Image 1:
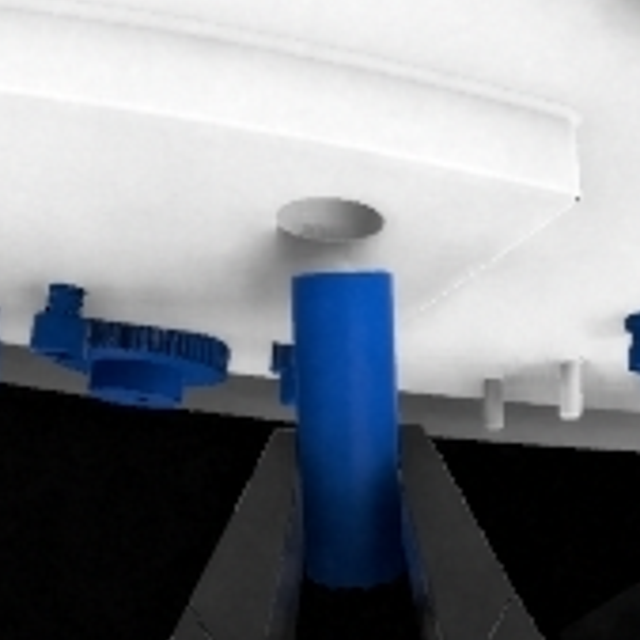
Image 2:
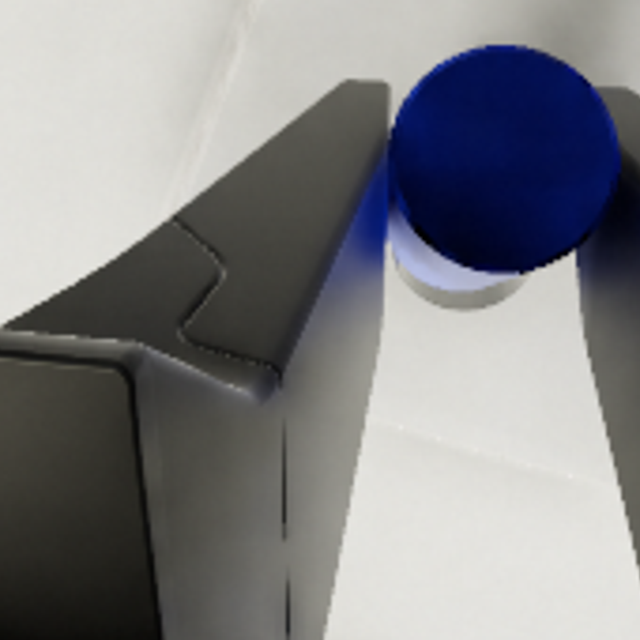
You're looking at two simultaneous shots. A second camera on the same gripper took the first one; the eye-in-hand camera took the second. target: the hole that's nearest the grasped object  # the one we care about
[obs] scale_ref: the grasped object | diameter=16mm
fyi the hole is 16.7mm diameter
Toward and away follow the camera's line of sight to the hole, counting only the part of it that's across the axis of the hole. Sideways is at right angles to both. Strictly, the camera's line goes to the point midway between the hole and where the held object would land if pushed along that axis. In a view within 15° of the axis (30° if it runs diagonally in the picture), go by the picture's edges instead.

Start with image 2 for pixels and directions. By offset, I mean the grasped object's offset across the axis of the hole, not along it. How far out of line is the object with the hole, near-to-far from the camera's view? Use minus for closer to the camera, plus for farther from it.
-5 mm
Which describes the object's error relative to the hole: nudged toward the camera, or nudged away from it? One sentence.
It's nudged toward the camera.
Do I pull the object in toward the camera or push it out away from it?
Push it out away from the camera, 5 mm.
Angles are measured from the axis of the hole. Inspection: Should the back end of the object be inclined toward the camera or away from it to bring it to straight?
The back end should be inclined 17.8° away from the camera.
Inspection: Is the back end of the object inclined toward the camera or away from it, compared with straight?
The back end is inclined 17.8° toward the camera.
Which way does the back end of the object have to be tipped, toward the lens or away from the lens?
Away from the lens
